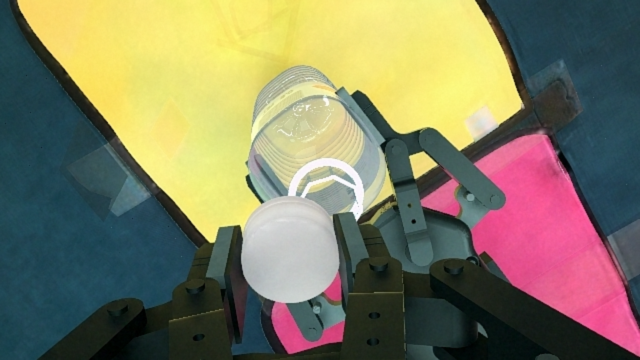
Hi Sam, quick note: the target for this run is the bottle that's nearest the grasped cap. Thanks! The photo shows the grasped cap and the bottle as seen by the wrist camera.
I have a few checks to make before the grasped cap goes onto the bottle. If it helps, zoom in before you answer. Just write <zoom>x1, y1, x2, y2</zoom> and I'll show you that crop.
<zoom>160, 120, 390, 350</zoom>
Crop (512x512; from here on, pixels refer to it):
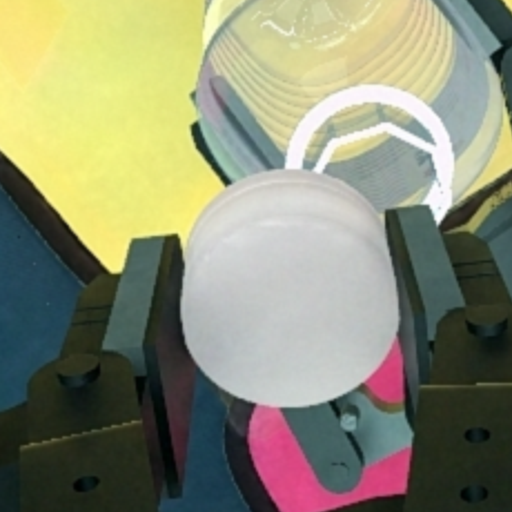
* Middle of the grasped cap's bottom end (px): [288, 262]
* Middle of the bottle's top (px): [378, 195]
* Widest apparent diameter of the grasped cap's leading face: 206 px
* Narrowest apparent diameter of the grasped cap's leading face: 181 px
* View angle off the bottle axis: 21°
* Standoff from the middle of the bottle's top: 26.5 mm
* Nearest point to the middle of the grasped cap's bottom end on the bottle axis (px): [397, 254]
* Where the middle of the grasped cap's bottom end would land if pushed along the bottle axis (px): [281, 201]
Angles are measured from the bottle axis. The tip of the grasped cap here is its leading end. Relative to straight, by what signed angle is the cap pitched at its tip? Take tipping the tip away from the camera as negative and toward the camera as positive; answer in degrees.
+5°
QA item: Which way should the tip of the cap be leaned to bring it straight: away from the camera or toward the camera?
The tip should be leaned 5° away from the camera.
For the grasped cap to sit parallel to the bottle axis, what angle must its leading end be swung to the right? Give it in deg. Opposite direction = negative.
-2
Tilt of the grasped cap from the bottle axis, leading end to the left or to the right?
Right
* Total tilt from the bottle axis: 5°
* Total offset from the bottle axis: 17.1 mm
